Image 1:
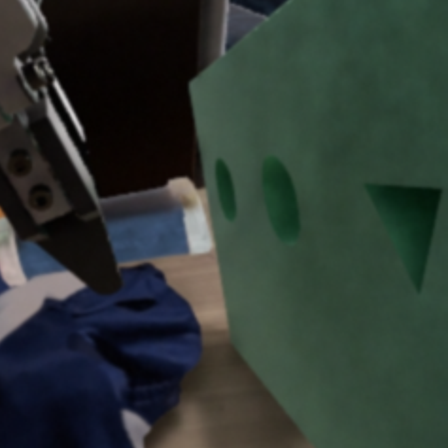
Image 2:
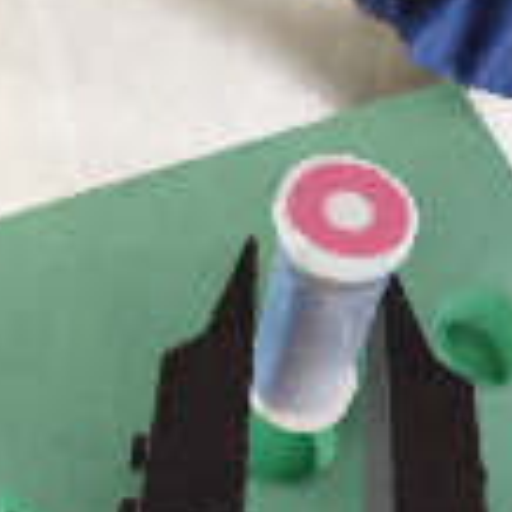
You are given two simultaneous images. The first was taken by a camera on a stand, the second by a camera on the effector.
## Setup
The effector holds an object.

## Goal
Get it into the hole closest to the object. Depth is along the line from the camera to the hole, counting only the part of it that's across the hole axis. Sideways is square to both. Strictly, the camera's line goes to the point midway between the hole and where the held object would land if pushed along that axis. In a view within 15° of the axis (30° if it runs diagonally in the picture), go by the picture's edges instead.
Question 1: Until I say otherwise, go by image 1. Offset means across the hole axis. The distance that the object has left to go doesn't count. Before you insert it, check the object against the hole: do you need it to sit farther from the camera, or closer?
Closer
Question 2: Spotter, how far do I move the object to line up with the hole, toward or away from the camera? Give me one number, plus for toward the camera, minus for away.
+1.9 mm
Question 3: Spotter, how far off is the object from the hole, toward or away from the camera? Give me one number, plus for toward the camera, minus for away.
-1.9 mm
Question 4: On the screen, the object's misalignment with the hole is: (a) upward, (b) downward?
(b) downward
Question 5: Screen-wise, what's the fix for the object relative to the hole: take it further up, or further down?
Take it further up on the screen.
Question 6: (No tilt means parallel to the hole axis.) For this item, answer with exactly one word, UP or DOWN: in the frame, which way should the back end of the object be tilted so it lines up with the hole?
UP
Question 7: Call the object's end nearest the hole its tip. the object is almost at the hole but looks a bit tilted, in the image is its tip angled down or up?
its tip is angled up.
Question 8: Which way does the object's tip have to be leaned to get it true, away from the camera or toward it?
Away
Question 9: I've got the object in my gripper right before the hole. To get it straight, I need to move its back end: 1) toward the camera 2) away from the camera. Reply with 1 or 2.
1
